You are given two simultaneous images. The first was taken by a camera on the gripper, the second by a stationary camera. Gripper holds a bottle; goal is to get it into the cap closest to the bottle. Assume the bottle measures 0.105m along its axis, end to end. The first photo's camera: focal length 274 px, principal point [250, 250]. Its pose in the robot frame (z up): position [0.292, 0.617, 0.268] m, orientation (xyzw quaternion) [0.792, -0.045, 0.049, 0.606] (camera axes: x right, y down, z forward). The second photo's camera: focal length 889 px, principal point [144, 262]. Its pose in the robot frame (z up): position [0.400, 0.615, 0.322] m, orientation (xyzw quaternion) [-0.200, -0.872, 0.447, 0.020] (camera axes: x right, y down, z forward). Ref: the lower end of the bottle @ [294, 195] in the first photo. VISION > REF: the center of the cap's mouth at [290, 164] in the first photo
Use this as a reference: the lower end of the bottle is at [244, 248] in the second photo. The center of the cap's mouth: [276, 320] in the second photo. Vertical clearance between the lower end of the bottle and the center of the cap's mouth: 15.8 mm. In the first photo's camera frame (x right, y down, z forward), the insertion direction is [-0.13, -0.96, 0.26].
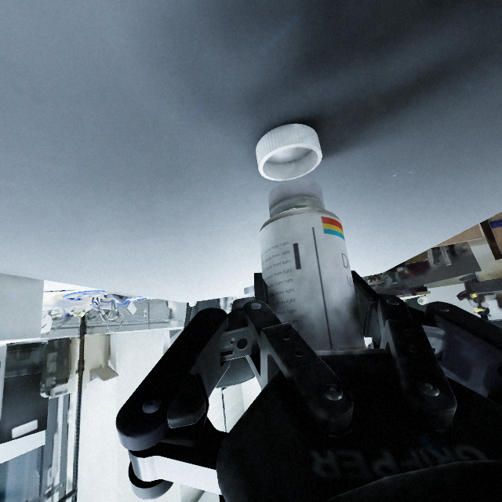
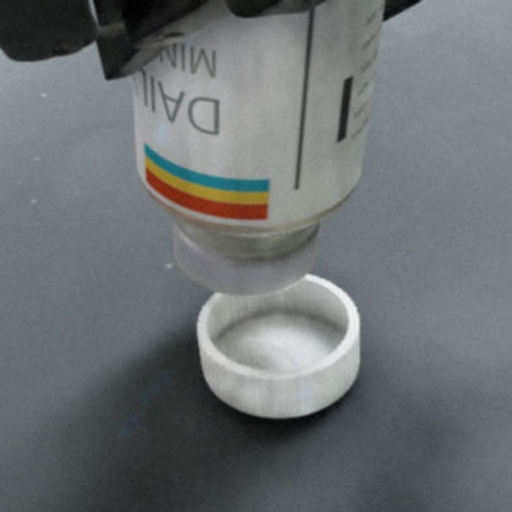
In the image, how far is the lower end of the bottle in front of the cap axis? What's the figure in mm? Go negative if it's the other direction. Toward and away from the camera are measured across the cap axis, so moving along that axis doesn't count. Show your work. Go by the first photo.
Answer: The first photo: leading end at [294, 195], cap at [290, 164]
The second photo: leading end at [244, 248], cap at [276, 320]
Let g be the gap along the axis, d the offset away from the first photo's camera, and s the offset to the right in the first photo
s ≈ -0.8 mm
In the first photo it looks 19.6 mm out along the axis: 0.86 g + 0.51 d = 19.6
In the second photo it looks -6.6 mm across the axis (right is positive): -0.62 d - 0.78 s = -6.6
Solving: g = 15.9 mm, d = 11.7 mm
=> -11.7
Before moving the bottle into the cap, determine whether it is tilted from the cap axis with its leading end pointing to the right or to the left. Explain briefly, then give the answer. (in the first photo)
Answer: Leading end at [294, 195]
50 mm back along its center line: [304, 268]
If it were straight, that would be at [308, 270]
The difference has a component of 4.0 px to the left
At about 1.7 px/mm, that's 4.0 / 1.7 = 2.4 mm
Its rear end leans asin(2.4 / 50) = 3° that way, so its leading end points to the right
=> Right
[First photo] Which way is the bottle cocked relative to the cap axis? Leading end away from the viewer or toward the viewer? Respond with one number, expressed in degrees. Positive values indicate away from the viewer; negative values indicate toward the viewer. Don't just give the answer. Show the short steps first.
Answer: If it were straight, the bottle would be seen about 65° from end-on
It's seen about 59° from end-on
Its rear end leans 65 - 59 = 6° toward the viewer, so its leading end points away from the viewer
=> 6
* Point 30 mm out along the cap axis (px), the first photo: [298, 208]
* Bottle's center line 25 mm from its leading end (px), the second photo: [247, 163]
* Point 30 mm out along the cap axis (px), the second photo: [269, 221]
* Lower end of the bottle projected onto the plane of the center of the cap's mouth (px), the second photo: [249, 297]
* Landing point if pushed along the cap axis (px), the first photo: [290, 173]
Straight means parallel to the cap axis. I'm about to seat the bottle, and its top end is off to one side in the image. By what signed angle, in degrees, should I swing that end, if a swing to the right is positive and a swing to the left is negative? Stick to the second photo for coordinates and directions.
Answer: -6°
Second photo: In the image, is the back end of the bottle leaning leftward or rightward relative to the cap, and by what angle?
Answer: Rightward, 6°
